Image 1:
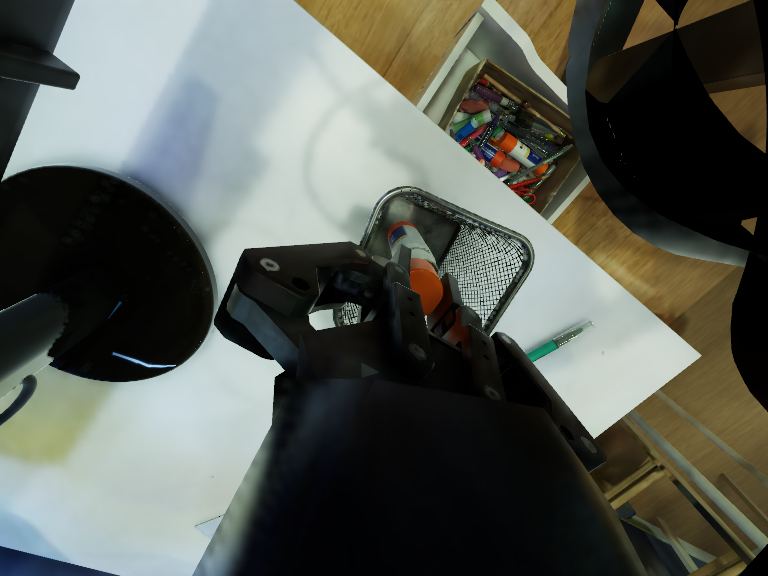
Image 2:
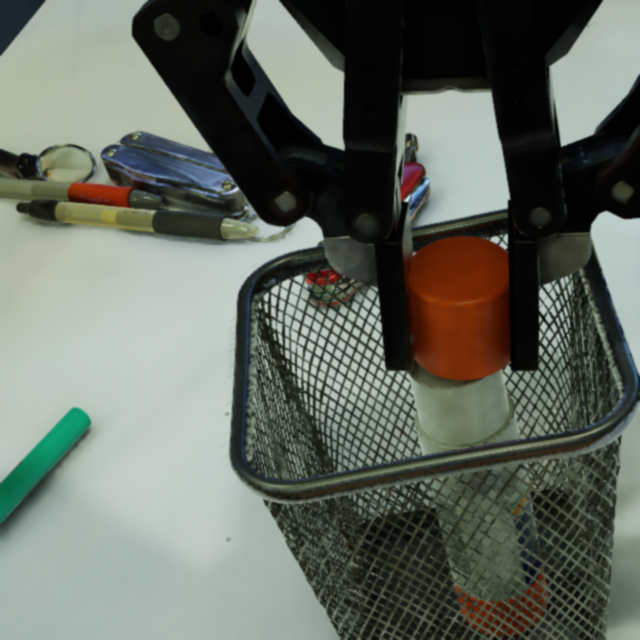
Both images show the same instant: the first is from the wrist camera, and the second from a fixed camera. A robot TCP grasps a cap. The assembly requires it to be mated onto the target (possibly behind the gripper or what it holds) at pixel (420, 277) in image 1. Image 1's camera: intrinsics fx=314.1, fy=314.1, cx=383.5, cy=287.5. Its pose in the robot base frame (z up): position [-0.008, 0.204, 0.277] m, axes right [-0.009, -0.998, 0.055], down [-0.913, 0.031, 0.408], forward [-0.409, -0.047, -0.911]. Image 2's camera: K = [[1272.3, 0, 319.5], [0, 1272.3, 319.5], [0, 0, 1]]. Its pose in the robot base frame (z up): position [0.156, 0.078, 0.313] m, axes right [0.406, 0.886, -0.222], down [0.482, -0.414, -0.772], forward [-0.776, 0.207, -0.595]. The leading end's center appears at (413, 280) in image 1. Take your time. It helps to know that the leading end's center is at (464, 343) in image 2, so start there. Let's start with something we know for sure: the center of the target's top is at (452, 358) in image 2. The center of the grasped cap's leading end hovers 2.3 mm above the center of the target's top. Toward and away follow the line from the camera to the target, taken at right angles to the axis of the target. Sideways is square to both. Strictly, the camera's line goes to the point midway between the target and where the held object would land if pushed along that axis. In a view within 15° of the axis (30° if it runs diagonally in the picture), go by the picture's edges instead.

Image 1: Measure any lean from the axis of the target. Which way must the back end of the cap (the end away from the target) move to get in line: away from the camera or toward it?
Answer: Away from the camera

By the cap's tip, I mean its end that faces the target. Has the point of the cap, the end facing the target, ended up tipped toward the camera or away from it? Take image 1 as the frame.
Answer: Away from it
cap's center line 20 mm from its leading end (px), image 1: (416, 290)
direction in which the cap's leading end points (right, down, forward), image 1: [0.01, -0.31, 0.95]
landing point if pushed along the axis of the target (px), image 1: (413, 278)
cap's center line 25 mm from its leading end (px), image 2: (459, 268)
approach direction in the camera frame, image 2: [0.22, 0.77, 0.60]
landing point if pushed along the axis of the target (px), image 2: (465, 350)

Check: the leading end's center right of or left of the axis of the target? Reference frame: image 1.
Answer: left

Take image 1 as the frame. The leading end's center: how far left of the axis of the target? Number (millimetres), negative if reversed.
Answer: 4.2
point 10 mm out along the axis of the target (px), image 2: (446, 328)
